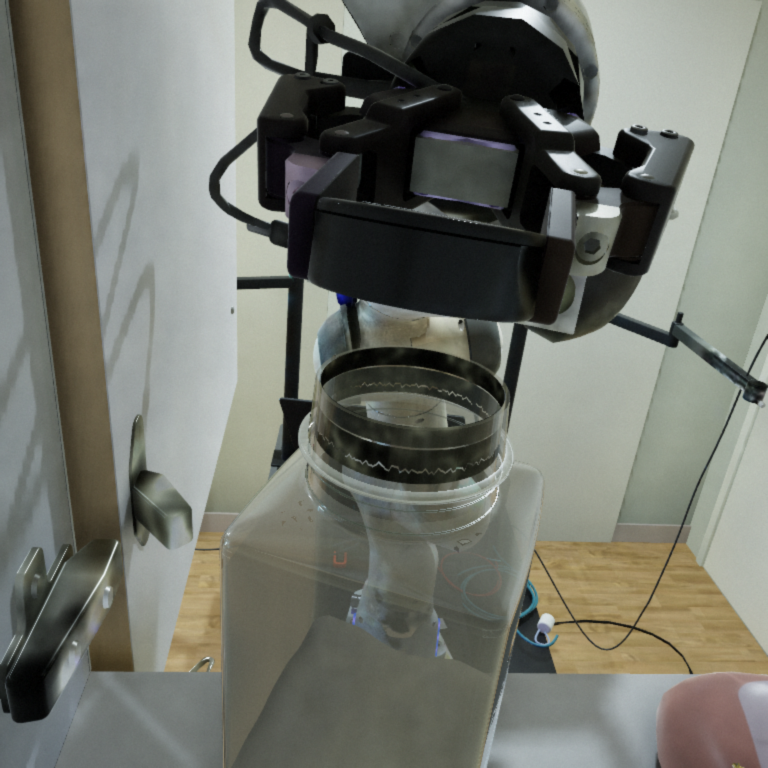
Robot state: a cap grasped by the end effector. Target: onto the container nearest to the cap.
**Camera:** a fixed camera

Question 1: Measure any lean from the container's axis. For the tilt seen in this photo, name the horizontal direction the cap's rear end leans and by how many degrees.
Right, 3.6°
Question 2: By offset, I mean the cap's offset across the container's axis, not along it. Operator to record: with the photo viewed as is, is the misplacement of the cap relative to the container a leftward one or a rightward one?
Leftward
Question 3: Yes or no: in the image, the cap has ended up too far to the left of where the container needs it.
Yes
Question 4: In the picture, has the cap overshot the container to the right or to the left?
It has overshot to the left.
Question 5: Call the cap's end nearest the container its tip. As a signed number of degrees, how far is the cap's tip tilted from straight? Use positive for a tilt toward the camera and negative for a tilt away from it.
+11.7°
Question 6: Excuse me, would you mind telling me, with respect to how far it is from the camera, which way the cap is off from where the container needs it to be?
Too far from the camera
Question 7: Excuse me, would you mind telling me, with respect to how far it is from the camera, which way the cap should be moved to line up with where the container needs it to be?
Nearer the camera
